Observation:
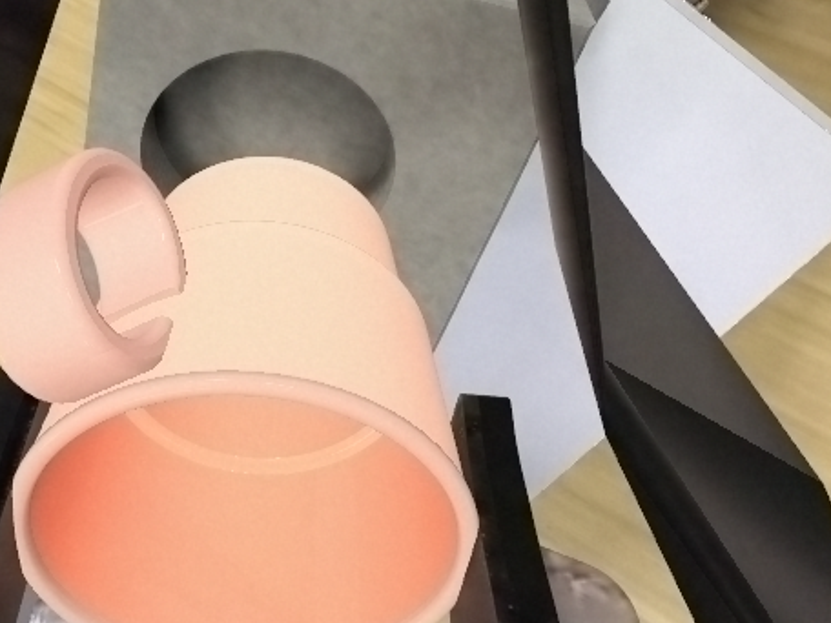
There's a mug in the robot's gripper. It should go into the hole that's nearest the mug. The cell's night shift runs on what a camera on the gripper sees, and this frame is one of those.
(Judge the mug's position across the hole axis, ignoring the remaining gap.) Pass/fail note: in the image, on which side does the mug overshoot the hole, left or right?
Right
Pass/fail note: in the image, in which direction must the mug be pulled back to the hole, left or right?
Left
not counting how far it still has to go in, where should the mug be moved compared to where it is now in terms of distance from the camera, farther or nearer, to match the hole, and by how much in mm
nearer, 10 mm
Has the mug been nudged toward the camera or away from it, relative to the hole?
Away from it
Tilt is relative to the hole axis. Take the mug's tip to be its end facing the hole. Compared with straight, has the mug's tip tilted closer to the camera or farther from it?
Farther from the camera.
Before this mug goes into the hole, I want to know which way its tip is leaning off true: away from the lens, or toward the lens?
Away from the lens
